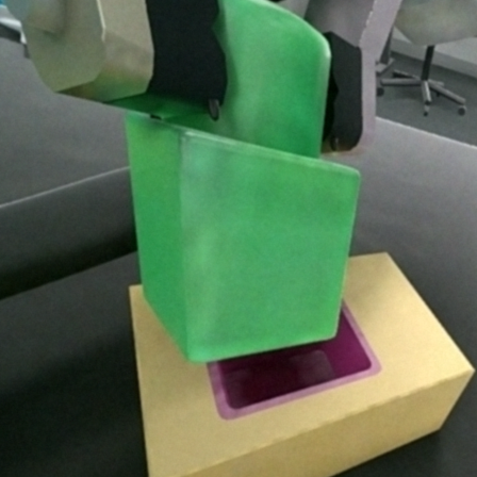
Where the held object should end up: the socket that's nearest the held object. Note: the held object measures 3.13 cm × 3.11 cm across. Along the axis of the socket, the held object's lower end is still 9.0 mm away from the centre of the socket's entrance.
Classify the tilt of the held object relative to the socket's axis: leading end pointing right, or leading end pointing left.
left

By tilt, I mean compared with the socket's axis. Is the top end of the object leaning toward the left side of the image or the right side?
Right side

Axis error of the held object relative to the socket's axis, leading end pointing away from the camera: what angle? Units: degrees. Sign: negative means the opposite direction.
-20

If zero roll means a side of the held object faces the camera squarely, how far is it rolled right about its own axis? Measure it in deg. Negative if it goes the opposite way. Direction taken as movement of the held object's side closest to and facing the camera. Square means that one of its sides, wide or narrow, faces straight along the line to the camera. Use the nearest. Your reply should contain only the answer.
23

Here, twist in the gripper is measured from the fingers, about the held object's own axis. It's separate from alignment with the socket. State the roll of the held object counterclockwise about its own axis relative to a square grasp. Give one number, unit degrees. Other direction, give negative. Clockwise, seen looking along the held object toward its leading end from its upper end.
-16

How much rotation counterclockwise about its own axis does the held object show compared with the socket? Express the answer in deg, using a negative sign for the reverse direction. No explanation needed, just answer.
11

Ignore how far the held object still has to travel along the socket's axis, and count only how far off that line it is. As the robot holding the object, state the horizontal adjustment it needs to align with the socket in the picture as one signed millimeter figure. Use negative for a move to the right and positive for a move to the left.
-9 mm

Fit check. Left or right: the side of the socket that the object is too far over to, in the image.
Left

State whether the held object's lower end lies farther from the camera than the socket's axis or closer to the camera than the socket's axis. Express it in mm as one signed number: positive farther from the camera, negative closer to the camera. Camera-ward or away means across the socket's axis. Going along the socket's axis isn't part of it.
-2

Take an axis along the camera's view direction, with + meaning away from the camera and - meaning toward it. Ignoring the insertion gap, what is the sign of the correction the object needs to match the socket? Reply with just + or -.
+
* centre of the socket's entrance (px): [287, 335]
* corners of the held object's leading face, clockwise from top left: [141, 298], [275, 289], [338, 339], [188, 368]
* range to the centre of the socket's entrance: 9.5 cm
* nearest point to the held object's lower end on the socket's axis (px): [285, 310]
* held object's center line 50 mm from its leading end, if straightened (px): [189, 36]
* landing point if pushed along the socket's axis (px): [247, 344]
